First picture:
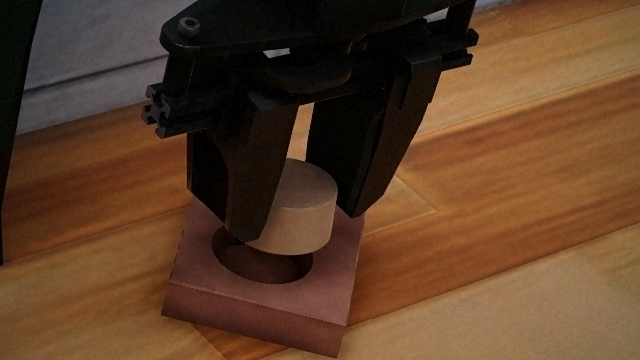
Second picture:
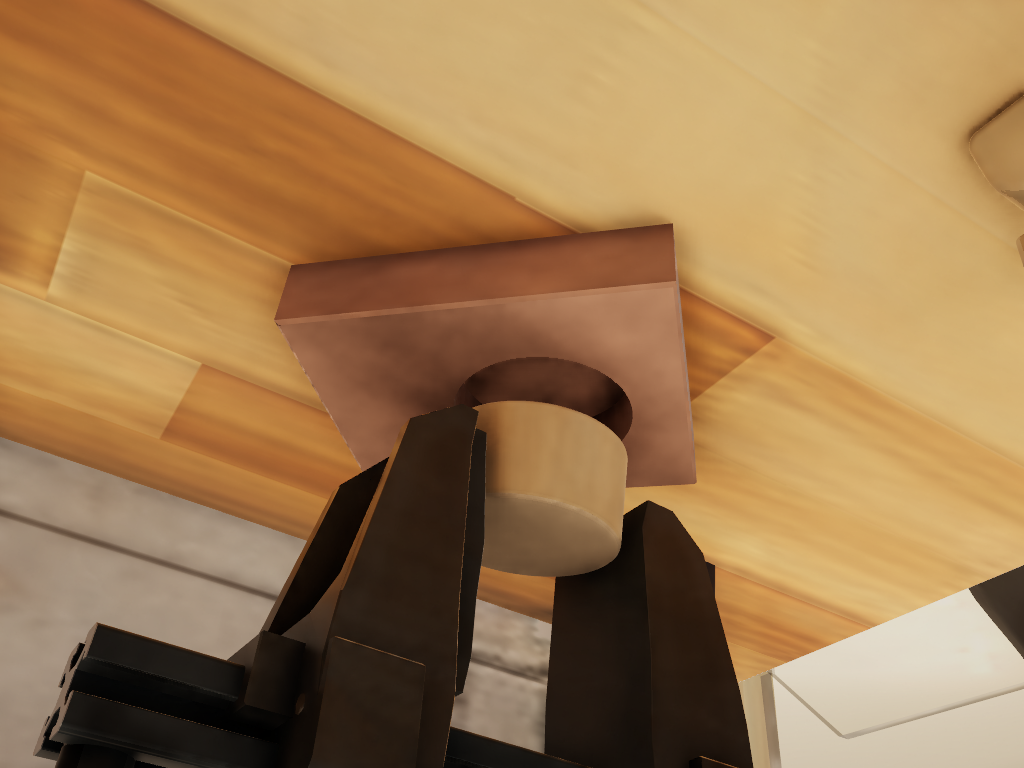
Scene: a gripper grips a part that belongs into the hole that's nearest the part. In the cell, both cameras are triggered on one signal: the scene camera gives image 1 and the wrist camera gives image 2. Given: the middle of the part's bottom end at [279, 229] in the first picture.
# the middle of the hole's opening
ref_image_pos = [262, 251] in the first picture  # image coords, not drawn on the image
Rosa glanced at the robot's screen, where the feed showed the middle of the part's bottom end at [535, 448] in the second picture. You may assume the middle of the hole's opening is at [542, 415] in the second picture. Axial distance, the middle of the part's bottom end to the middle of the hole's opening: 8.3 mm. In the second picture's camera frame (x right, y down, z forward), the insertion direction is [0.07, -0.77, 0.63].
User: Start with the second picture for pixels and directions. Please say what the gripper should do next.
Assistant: Tilt the part's back end 4° to the right and 6° nearer to the camera, pivoting on its leading end. Shift the part 0.8 mm to the right and 2.9 mm further from the camera. Then push it straight in.
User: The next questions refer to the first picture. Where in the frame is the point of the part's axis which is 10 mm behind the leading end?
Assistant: [284, 196]
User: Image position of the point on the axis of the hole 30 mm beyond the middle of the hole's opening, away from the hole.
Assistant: [285, 160]
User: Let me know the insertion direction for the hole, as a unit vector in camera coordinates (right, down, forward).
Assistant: [-0.22, 0.80, 0.56]
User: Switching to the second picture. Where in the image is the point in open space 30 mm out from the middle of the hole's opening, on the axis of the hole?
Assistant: [531, 593]
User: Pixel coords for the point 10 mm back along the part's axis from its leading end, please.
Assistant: [526, 510]
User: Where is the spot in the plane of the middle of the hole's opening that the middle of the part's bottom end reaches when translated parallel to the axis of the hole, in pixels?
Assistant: [538, 403]
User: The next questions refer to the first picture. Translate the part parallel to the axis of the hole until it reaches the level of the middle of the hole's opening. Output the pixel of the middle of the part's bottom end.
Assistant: [273, 253]
